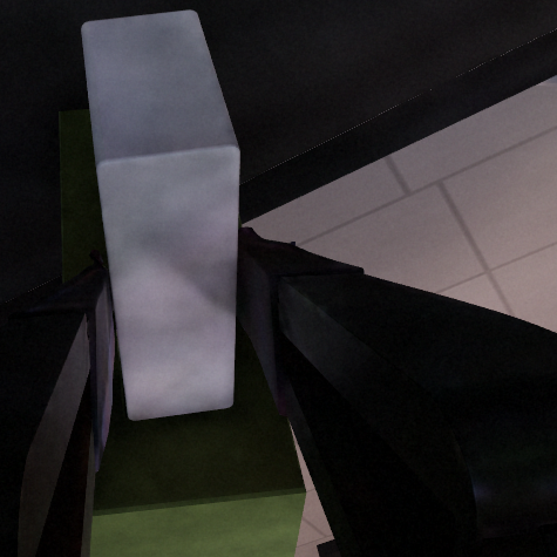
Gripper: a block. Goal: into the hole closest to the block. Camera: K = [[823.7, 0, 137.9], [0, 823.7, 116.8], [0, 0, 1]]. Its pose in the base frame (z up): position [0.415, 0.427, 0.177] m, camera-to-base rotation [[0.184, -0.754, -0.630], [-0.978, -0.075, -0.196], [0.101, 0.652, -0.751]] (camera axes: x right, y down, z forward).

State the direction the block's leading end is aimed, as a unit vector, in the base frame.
[-0.97, -0.24, 0.02]
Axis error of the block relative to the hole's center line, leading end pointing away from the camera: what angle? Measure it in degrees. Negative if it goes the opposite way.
-1.2
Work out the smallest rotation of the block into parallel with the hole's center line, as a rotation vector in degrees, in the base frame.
[0, -1, -1]
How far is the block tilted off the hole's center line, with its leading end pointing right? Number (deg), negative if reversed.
0.7
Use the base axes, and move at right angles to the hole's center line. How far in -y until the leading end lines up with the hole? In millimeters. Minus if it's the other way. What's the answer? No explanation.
0.0
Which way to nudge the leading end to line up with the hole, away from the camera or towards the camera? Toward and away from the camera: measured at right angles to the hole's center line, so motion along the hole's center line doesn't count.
Away
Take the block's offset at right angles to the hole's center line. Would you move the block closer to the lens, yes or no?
No
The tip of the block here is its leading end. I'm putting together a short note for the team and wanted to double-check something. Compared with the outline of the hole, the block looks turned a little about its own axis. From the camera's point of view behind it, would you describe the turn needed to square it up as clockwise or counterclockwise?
Clockwise
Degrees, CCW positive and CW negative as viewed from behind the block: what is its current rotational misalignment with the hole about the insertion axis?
1.5°
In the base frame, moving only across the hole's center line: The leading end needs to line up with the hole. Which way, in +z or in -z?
-z
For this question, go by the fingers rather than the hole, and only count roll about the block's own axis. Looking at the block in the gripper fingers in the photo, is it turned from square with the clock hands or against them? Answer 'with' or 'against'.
against
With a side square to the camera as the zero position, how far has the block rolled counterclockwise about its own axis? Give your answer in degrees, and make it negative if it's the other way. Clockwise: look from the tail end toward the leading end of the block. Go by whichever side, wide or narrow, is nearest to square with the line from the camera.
5.1
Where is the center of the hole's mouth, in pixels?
(166, 330)
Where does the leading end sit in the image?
(168, 336)
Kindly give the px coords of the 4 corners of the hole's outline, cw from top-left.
(111, 266), (204, 256), (232, 406), (123, 417)
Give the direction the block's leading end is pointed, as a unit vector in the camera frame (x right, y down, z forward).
[0.06, 0.76, 0.64]
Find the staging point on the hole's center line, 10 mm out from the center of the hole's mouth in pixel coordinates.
(165, 302)
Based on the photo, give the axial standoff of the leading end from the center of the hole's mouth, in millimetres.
1.0 mm
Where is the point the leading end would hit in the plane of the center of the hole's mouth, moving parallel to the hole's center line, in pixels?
(168, 339)
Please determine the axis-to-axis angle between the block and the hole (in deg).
1.4°
